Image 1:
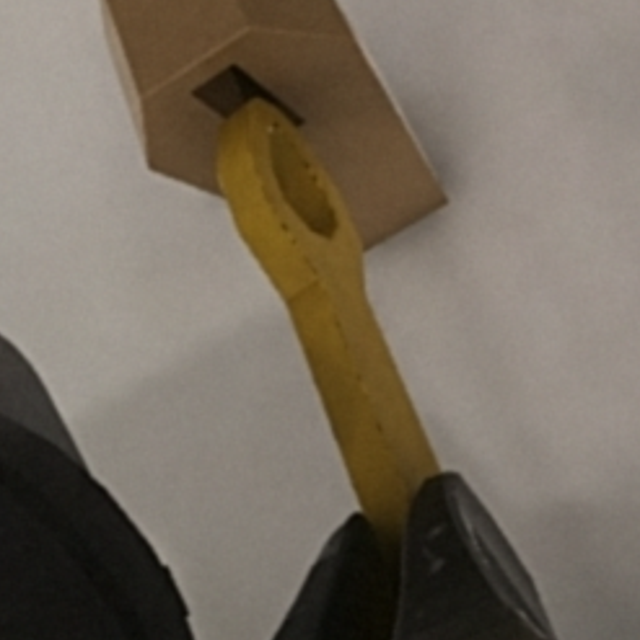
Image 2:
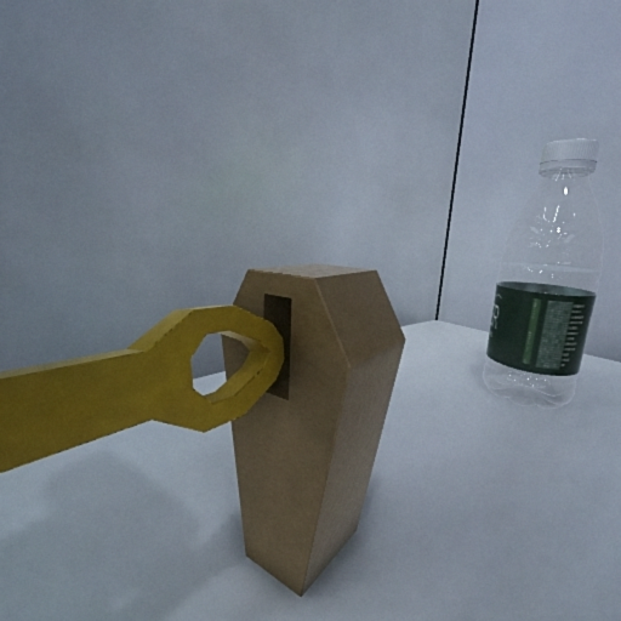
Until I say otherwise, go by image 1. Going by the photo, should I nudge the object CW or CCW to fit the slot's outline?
Nudge it 10° CW.

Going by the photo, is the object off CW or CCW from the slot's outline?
It's off 10° CCW.

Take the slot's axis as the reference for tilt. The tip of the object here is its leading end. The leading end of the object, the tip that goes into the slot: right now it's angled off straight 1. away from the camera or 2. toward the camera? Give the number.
1
